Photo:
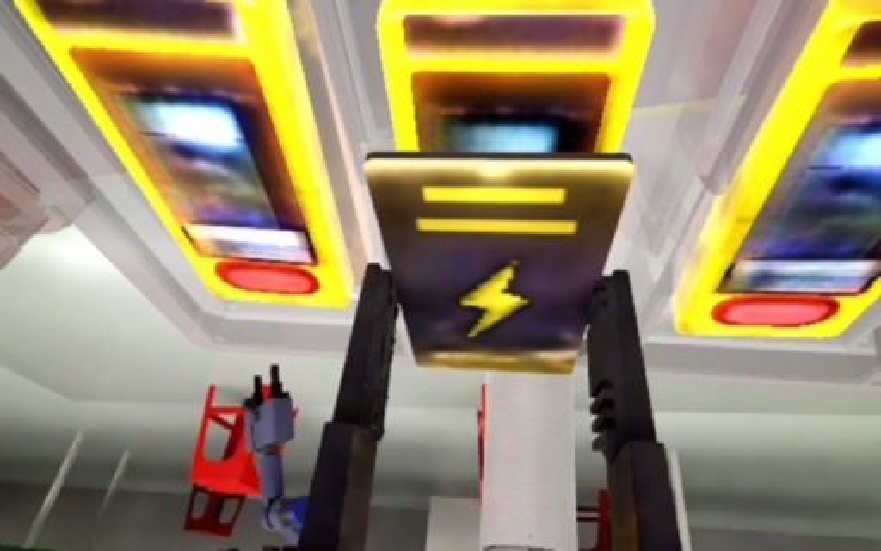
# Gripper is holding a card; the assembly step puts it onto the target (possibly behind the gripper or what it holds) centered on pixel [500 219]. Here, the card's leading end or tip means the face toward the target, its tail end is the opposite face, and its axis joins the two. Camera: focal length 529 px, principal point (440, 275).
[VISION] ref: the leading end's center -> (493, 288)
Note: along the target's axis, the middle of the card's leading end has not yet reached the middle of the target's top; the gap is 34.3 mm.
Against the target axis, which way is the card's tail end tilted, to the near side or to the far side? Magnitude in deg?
0 degrees
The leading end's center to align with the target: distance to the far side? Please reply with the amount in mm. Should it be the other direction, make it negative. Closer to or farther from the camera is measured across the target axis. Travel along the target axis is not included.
14.1
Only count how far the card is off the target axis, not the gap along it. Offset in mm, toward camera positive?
14.1 mm
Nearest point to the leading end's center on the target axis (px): (496, 317)
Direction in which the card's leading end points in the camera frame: [0.09, -0.83, 0.56]
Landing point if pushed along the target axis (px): (499, 185)
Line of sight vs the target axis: 49 degrees
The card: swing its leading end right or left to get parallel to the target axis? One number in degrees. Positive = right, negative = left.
1
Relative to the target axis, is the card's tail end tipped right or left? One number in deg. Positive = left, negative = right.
-1
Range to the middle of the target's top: 16.2 cm
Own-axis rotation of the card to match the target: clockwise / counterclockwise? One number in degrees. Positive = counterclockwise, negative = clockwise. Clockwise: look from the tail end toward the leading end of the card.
-1
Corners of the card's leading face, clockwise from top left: (362, 151), (636, 152), (571, 368), (417, 361)
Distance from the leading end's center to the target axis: 14.2 mm
